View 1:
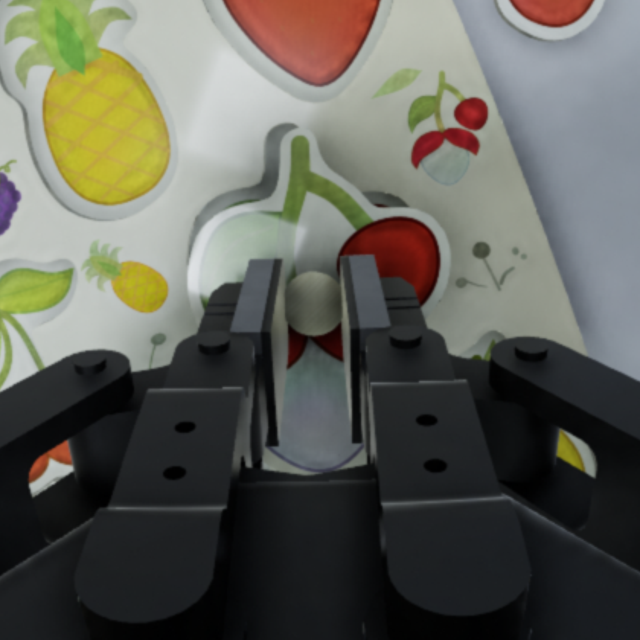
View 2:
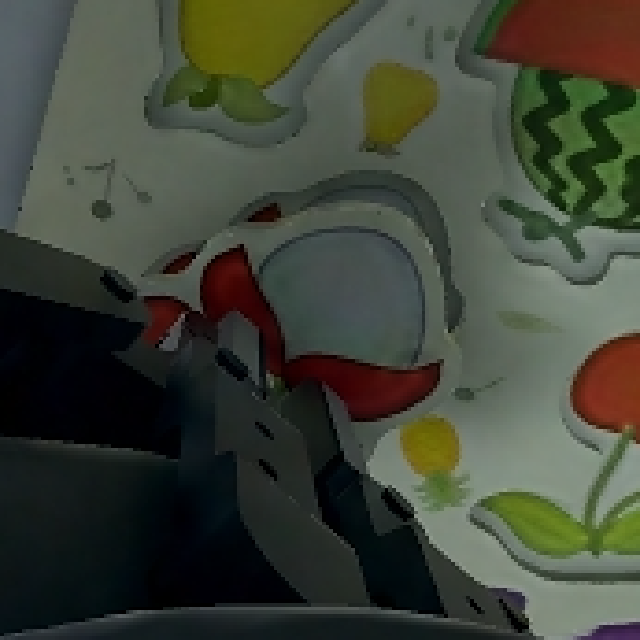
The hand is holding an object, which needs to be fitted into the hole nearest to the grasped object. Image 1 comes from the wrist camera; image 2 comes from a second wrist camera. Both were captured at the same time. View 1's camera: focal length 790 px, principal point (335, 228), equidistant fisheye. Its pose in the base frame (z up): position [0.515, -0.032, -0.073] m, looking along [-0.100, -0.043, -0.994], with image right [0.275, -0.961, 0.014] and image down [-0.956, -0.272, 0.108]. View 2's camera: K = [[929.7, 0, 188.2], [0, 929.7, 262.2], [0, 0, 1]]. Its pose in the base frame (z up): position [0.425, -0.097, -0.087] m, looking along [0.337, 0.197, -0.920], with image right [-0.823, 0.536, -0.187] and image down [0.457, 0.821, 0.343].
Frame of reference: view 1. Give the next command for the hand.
Tilt the object's tail end 5° down in the image, pivoting on its leading end. Move the object 3.9 mm left and 0.8 mm up in the image. Then push it straight in.
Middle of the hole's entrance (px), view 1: (294, 286)
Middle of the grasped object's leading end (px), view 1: (307, 311)
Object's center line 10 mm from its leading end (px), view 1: (306, 317)
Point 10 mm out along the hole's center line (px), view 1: (292, 293)
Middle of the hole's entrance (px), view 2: (295, 326)
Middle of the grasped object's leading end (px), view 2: (271, 368)
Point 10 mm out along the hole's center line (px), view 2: (291, 346)
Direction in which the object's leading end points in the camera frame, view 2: [0.24, -0.40, 0.88]
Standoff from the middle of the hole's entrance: 26.3 mm
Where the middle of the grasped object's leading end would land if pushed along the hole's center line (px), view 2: (284, 312)
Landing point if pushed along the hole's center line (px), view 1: (310, 289)
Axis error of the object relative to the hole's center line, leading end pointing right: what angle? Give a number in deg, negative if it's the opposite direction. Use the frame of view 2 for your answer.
2
